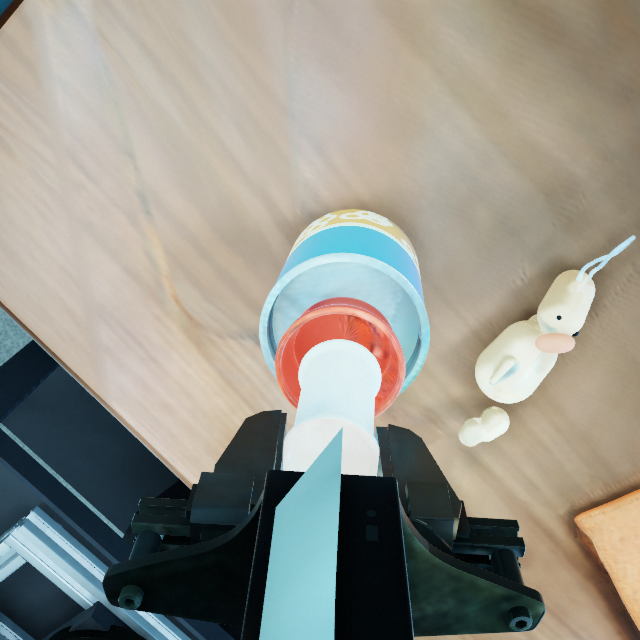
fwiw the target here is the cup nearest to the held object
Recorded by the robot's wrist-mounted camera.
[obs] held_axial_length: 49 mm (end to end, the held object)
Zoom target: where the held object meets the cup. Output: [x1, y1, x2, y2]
[220, 250, 430, 460]
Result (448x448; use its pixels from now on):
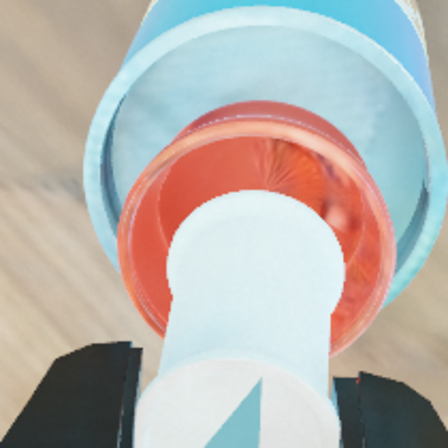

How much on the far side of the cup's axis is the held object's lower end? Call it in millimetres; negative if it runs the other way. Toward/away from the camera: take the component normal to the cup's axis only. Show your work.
Leading end at (255, 267), cup at (254, 255)
Gap along the axis ≈ 4.9 mm
Pushed straight in, it lands at (257, 254)
Its miss has a component of 1.3 px nearer to the camera
Scale that way ≈ 5.31 px/mm
Offset = 1.3 / 5.31 = 0.2 mm
Final answer: -0.2

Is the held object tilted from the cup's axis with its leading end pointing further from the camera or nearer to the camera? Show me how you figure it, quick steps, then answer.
If it were straight, the held object would be seen about 27° from end-on
It's seen about 30° from end-on
Its rear end leans 30 - 27 = 3° further from the camera, so its leading end points nearer to the camera
Final answer: nearer
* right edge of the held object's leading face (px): (343, 279)
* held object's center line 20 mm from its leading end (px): (248, 332)
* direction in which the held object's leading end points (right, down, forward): [0.08, -0.43, 0.90]
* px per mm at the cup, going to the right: 5.9
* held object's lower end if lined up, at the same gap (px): (253, 268)
